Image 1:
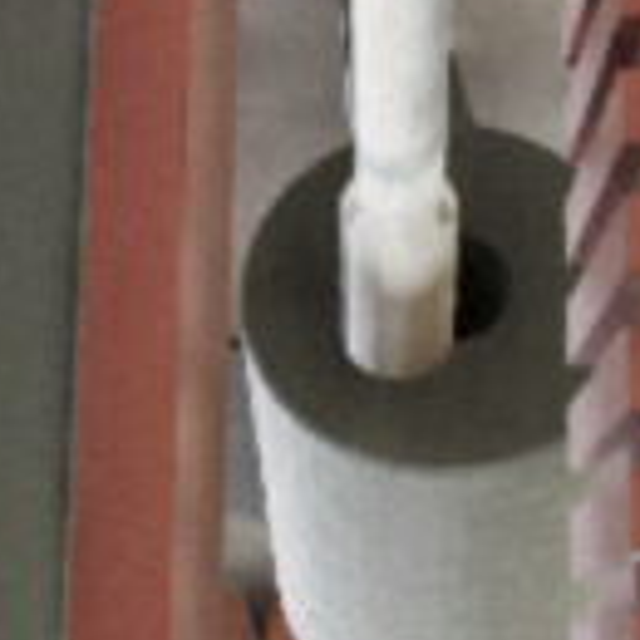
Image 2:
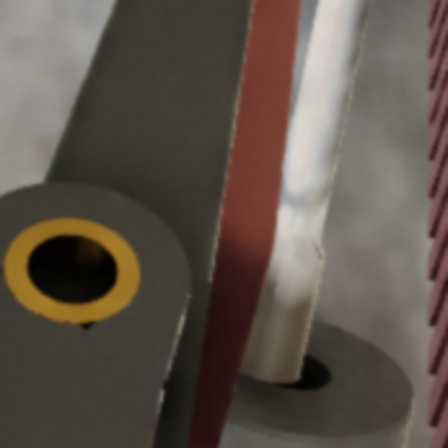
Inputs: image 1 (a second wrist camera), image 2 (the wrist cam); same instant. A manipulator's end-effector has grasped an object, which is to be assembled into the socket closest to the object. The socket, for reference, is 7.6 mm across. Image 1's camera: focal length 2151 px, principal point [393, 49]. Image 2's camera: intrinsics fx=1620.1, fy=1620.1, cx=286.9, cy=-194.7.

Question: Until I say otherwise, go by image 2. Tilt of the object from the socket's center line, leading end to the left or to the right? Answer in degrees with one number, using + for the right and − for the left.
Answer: -0.7
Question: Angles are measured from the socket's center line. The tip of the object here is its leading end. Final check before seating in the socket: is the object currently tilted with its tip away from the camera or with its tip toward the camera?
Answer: It is tilted with its tip 7.4° toward the camera.
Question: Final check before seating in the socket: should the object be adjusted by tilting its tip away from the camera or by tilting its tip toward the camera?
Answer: It should be adjusted by tilting its tip 7.4° away from the camera.
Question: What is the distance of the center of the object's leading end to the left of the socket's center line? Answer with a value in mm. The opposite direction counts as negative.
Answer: 2.1
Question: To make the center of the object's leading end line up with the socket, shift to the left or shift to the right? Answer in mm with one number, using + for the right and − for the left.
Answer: 2.1
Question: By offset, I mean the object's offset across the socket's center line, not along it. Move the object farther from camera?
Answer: Yes
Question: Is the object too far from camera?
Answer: No
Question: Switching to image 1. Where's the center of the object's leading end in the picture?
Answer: [398, 336]
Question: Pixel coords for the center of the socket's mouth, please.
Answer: [443, 285]
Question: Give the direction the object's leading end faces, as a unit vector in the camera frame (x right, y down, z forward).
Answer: [0.00, 0.72, 0.70]
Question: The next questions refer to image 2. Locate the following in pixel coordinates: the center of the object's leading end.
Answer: [266, 369]
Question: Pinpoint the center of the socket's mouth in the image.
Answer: [290, 369]
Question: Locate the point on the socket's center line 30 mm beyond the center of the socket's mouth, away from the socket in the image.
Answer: [354, 56]
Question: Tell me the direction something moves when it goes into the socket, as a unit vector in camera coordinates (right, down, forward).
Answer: [-0.19, 0.97, 0.13]
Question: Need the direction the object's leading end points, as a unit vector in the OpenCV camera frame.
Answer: [-0.21, 0.98, 0.00]
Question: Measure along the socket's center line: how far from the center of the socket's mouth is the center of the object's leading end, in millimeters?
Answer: 1.6 mm
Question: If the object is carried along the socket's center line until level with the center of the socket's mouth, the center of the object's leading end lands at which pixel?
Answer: [262, 386]
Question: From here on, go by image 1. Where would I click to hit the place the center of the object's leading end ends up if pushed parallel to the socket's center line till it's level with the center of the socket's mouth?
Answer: [398, 351]
